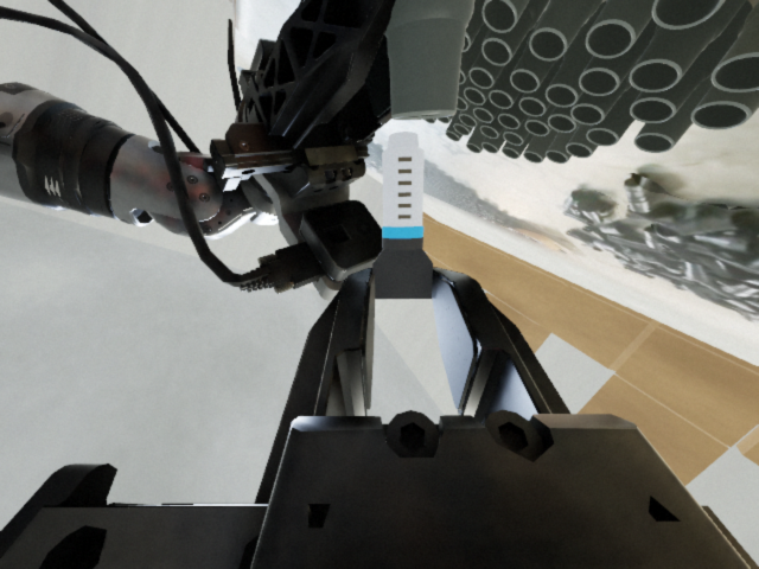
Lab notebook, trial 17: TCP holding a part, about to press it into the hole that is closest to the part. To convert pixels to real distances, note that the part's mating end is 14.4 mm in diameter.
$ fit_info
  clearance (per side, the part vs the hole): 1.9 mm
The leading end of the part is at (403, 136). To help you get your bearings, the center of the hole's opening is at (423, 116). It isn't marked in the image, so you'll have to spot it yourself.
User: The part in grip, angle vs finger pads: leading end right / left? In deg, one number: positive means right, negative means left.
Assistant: 0

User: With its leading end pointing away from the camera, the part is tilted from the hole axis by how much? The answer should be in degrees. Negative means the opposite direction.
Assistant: 14
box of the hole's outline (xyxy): [395, 113, 451, 119]
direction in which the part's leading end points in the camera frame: [-0.02, -0.96, -0.26]

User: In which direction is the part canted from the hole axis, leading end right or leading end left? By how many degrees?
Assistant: 0°
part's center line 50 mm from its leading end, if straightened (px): (404, 268)
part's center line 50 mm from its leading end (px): (402, 278)
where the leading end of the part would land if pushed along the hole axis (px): (403, 118)
